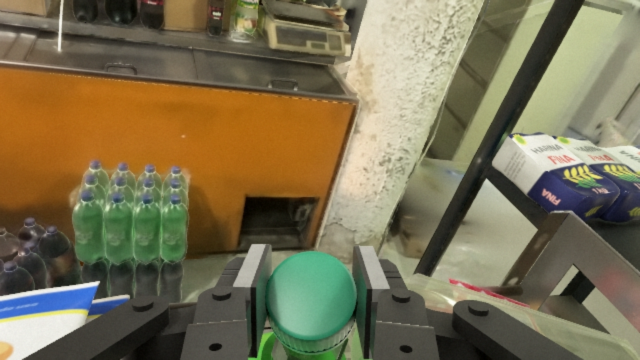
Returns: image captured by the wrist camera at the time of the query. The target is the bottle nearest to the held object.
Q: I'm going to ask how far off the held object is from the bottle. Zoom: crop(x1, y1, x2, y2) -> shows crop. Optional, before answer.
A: crop(220, 200, 380, 360)
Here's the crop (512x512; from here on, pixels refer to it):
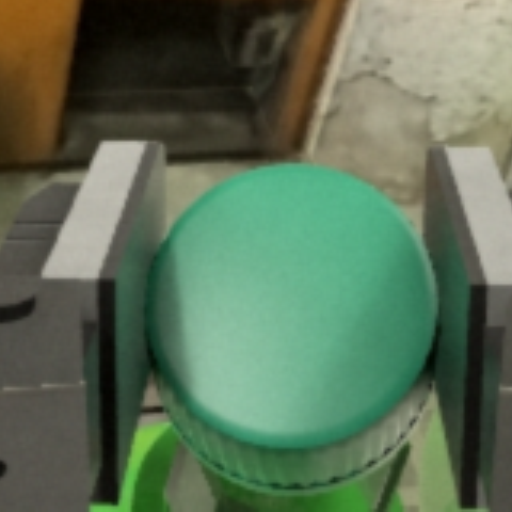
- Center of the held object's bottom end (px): [295, 346]
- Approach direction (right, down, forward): [-0.23, 0.82, 0.53]
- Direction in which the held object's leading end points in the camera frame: [0.01, 0.57, 0.82]
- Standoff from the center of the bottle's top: 8.1 mm
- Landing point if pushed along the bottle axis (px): [279, 393]
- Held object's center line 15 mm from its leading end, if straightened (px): [326, 253]
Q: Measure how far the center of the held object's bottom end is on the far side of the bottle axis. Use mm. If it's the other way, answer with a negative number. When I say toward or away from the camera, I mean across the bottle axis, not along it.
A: 4.4
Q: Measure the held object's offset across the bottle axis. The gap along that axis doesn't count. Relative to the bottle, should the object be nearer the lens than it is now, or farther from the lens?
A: Nearer
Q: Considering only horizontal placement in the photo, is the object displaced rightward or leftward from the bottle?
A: It's displaced leftward.
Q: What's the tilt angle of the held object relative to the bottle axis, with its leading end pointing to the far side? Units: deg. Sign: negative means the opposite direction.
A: 25
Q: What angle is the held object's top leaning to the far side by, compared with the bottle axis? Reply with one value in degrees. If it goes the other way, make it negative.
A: -25
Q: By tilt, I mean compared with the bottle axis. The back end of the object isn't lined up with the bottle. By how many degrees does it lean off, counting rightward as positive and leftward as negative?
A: -7°
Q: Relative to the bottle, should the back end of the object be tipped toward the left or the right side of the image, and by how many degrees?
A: Toward the right side, 7 degrees
